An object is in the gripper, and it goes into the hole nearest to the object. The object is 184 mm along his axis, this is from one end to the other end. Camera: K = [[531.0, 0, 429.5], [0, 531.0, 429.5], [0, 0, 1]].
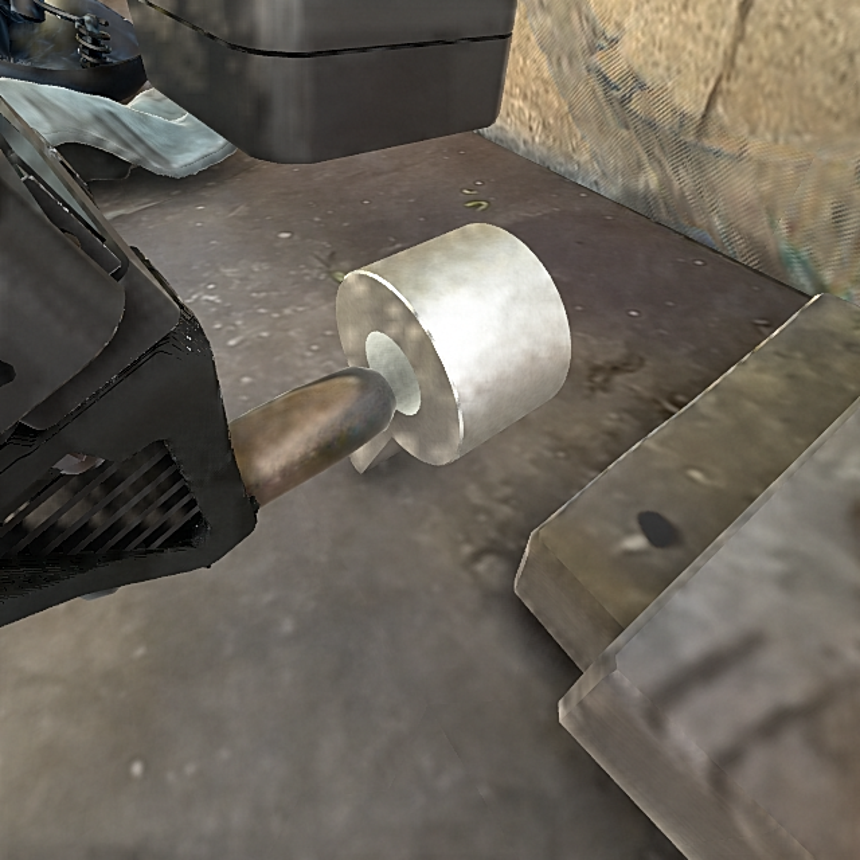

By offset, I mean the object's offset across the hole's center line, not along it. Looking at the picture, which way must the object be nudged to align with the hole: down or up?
Up
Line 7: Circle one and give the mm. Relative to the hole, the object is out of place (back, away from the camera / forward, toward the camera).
Back, away from the camera, 6.1 mm
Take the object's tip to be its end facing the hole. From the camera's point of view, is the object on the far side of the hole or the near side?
The far side
